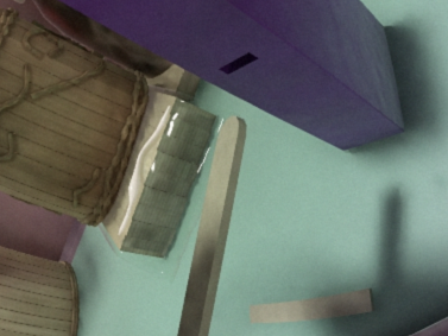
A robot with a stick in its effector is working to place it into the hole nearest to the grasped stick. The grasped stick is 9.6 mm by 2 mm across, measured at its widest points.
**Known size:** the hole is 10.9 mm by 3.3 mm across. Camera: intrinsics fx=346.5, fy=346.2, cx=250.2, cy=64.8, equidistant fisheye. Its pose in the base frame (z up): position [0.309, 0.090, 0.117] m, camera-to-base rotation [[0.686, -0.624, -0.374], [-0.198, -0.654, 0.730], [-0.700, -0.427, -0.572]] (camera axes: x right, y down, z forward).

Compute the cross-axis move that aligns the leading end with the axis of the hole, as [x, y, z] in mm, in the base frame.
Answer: [-0.2, 0.1, 0.1]
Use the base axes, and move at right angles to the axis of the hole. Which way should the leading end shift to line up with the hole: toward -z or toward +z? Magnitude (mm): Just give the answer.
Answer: 0 mm
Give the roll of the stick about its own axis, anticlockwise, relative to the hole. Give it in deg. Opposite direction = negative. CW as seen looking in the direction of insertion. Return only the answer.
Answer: 13
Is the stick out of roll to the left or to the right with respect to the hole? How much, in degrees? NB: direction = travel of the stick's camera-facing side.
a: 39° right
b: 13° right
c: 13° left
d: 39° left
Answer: c
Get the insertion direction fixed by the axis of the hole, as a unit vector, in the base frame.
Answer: [0.34, 0.94, 0.00]
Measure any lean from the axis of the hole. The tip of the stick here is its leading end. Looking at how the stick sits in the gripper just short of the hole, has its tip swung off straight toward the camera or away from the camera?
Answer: Its tip has swung 6° toward the camera.
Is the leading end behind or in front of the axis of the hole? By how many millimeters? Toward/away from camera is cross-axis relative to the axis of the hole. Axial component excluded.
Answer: 0 mm
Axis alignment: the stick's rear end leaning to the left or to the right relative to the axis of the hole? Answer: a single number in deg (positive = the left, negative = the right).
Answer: 7
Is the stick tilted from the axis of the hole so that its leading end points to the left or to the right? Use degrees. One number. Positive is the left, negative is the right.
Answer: -7
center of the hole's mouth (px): [238, 63]
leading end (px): [235, 117]
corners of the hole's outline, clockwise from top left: [218, 69], [249, 52], [258, 58], [228, 74]
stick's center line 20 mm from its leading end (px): [217, 205]
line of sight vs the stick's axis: 71°
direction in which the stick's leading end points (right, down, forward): [0.17, -0.87, 0.47]
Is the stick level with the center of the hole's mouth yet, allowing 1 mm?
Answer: no
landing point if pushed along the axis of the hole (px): [239, 63]
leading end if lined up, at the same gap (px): [234, 117]
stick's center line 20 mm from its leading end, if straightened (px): [228, 205]
